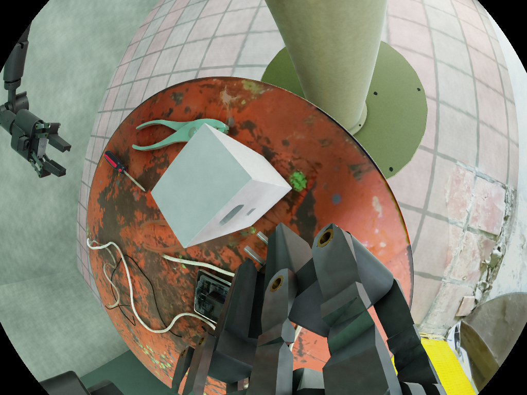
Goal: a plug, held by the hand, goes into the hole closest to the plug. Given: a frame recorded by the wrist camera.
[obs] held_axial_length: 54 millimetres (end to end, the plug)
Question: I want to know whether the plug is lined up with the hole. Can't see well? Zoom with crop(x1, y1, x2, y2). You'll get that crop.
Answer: crop(200, 160, 300, 260)
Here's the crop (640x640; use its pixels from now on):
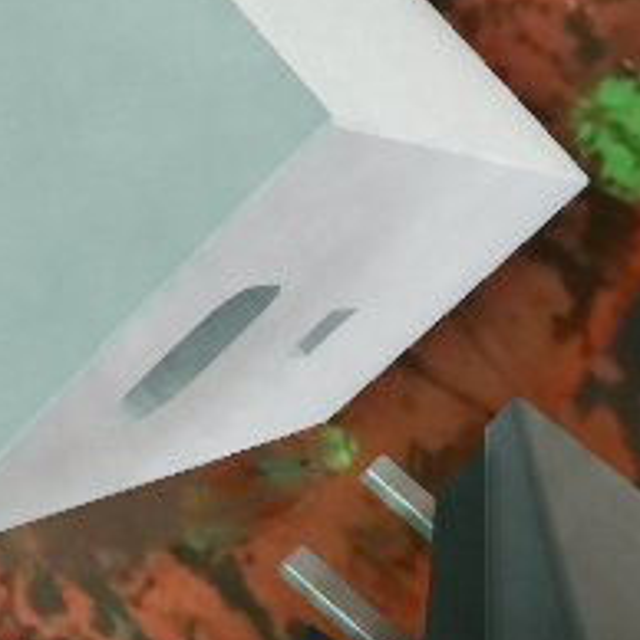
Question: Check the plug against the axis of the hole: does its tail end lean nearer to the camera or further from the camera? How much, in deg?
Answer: further, 4°
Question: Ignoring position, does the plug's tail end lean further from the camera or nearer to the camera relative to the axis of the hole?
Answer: further
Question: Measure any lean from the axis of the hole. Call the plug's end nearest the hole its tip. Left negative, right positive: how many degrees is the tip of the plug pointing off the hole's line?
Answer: -9°
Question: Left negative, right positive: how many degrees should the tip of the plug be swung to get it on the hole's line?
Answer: 9°
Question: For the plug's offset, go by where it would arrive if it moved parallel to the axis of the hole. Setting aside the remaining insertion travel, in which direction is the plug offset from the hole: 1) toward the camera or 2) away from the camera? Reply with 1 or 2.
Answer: 1
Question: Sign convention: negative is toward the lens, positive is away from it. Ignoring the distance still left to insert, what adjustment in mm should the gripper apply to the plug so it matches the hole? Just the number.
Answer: 2.1
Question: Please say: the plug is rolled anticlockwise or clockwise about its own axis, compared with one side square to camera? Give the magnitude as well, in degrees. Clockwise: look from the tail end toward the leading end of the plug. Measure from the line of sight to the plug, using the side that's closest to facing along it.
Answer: anticlockwise, 23°
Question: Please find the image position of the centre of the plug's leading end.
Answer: (328, 512)
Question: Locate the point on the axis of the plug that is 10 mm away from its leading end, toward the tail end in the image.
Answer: (405, 579)
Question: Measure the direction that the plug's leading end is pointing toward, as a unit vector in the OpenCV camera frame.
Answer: [-0.75, -0.65, 0.12]
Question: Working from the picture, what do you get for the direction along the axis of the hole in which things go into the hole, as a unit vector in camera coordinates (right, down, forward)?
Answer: [-0.63, -0.75, 0.21]
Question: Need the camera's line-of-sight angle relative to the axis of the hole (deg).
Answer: 76°
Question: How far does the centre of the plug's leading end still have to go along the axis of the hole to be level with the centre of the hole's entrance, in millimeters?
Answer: 21.3 mm
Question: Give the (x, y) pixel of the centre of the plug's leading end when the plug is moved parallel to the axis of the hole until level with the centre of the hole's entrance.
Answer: (197, 346)
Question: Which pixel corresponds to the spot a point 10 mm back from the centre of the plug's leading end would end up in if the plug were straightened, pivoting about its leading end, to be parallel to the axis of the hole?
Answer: (393, 591)
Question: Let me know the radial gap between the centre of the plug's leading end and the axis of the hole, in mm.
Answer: 2.4 mm
